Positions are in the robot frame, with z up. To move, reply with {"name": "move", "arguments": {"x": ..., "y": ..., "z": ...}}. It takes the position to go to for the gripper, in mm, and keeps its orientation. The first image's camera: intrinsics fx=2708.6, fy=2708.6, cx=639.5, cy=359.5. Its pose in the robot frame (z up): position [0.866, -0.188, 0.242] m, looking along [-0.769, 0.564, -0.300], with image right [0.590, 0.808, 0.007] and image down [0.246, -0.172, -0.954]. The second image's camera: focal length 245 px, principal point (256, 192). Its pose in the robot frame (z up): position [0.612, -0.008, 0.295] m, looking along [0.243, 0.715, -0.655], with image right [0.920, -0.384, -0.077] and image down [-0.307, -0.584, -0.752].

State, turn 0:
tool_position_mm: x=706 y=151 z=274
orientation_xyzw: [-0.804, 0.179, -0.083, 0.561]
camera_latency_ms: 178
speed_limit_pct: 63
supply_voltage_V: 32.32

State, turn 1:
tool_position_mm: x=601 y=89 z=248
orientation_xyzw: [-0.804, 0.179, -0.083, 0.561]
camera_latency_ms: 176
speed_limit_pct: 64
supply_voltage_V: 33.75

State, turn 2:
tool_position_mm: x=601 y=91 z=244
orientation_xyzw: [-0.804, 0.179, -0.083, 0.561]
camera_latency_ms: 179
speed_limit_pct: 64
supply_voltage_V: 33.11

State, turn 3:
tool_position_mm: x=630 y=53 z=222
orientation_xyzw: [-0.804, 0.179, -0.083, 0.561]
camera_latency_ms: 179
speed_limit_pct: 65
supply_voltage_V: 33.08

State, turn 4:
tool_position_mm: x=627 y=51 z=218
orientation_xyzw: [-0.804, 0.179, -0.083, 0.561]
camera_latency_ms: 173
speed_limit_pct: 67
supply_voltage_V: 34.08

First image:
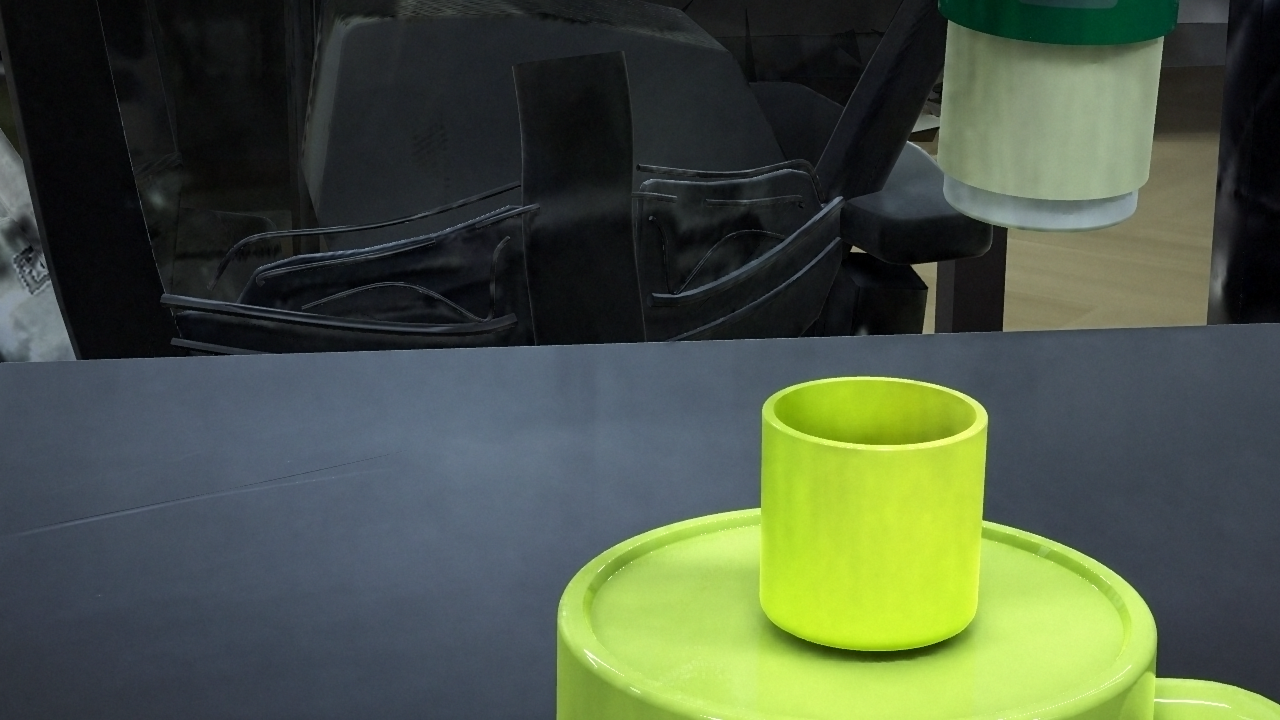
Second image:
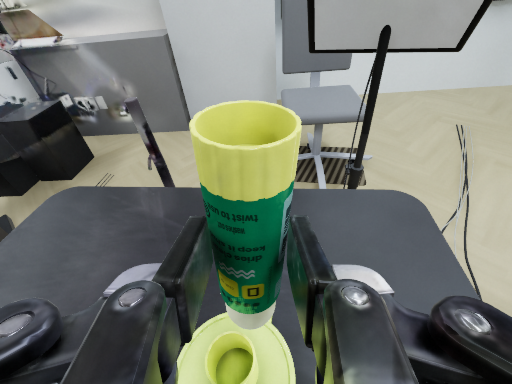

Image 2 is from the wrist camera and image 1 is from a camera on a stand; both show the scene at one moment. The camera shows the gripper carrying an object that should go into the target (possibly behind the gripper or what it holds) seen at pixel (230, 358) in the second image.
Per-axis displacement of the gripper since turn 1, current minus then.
x=26 y=-38 z=-30
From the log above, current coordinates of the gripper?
x=627 y=51 z=218
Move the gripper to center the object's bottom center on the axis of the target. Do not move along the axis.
{"name": "move", "arguments": {"x": 607, "y": 42, "z": 218}}
